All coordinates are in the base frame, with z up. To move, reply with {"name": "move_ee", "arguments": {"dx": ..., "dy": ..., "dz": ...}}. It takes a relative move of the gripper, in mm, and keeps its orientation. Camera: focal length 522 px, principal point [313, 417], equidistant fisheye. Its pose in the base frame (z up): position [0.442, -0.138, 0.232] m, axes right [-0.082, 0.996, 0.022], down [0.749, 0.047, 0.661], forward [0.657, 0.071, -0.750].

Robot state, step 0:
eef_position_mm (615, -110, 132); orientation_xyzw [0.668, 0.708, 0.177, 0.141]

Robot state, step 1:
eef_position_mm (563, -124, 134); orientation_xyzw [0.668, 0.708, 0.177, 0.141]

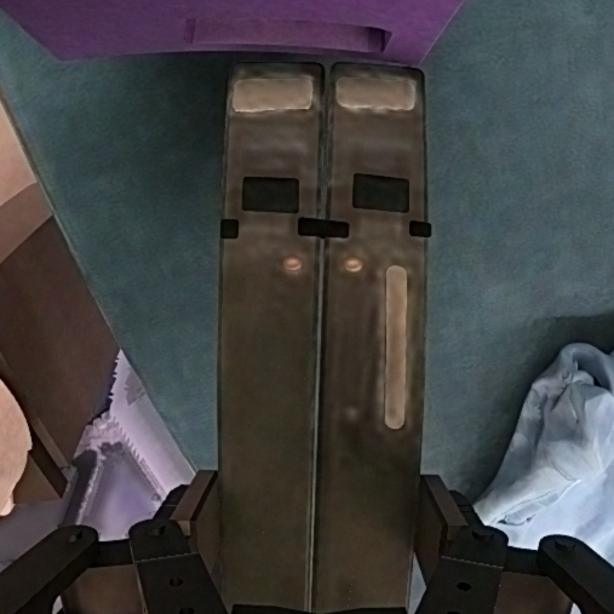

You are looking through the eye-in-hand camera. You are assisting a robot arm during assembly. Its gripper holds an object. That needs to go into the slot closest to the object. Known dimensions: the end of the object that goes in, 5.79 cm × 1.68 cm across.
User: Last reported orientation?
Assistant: [0.668, 0.708, 0.177, 0.141]

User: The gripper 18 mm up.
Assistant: {"name": "move_ee", "arguments": {"dx": 0, "dy": 0, "dz": 18}}

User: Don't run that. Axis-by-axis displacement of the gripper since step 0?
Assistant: (-52, -14, 2)
